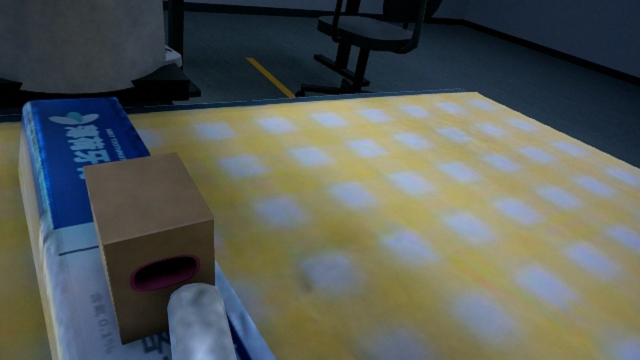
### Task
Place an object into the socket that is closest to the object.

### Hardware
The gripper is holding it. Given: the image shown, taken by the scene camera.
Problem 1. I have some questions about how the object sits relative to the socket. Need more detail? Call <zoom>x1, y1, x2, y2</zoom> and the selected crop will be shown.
<zoom>90, 190, 260, 360</zoom>
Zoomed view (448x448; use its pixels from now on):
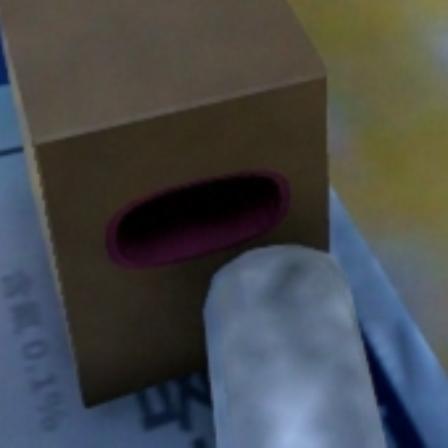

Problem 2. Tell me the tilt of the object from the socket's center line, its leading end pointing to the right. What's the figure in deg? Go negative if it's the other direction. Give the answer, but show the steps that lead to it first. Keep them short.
Leading end at (271, 251)
10 mm back along its center line: (282, 334)
If it were straight, that would be at (302, 321)
The difference has a component of 23.3 px to the left
At about 10.93 px/mm, that's 23.3 / 10.93 = 2.1 mm
Its tail end leans asin(2.1 / 10) = 12° that way, so its leading end points to the right
Answer: 12

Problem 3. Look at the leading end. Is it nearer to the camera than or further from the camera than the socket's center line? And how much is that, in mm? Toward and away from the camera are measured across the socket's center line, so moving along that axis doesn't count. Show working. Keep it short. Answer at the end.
Leading end at (271, 251), socket at (201, 219)
Gap along the axis ≈ 1.9 mm
Pushed straight in, it lands at (266, 239)
Its miss has a component of 45.0 px further from the camera
Scale that way ≈ 6.77 px/mm
Offset = 45.0 / 6.77 = 6.6 mm
Answer: 6.6 mm further

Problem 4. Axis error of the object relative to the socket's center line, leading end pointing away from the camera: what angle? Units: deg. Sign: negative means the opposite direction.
-5

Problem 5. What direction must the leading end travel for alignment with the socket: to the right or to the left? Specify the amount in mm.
5.0 mm left

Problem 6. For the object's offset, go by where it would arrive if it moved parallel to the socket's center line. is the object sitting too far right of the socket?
yes
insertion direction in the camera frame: [-0.50, -0.51, 0.70]
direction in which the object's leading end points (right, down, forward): [-0.31, -0.64, 0.70]
